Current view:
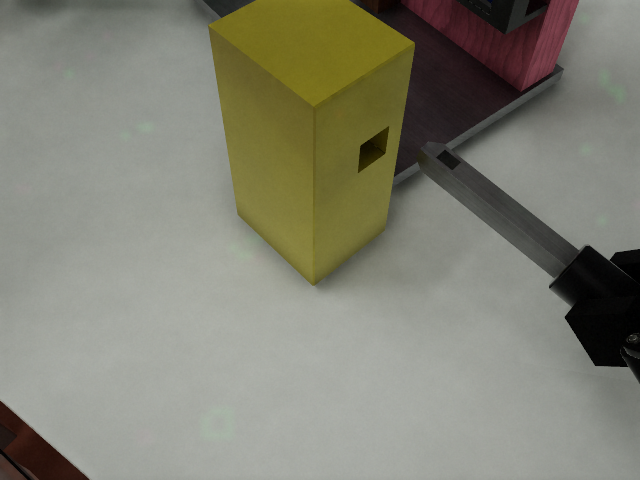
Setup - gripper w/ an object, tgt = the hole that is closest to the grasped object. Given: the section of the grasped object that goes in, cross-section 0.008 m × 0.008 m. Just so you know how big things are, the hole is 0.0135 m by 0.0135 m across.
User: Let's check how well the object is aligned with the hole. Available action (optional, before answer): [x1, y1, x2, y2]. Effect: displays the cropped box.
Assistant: [330, 40, 510, 220]
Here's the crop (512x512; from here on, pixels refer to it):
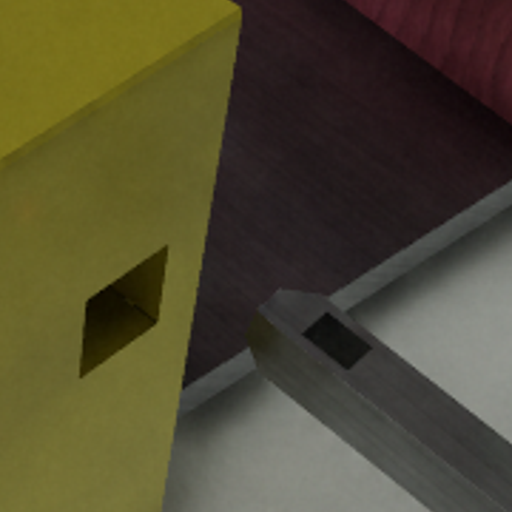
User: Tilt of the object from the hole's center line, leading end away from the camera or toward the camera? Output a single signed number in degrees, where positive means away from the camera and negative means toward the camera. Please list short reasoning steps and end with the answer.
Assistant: If it were straight, the object would be seen about 68° from end-on
It's seen about 77° from end-on
Its back end leans 77 - 68 = 9° away from the camera, so its leading end points toward the camera
Answer: -9
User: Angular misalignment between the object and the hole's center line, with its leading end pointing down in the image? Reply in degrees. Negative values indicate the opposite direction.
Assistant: -2
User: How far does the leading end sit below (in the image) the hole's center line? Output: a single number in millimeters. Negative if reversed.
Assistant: -9.5
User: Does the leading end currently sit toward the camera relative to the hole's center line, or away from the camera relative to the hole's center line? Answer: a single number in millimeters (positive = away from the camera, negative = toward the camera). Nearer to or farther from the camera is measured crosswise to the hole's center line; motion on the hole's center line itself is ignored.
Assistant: 2.4
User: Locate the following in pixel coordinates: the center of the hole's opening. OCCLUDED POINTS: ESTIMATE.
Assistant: [123, 312]
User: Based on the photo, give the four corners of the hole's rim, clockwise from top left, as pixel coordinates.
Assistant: [86, 300], [169, 243], [157, 323], [78, 379]
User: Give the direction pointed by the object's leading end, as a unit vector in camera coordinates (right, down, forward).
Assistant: [-0.72, -0.64, 0.25]
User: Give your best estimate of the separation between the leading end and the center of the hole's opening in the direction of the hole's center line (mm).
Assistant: 12.9 mm
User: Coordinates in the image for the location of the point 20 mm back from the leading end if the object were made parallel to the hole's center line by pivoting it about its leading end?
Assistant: [399, 412]
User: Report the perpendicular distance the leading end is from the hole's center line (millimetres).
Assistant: 9.8 mm
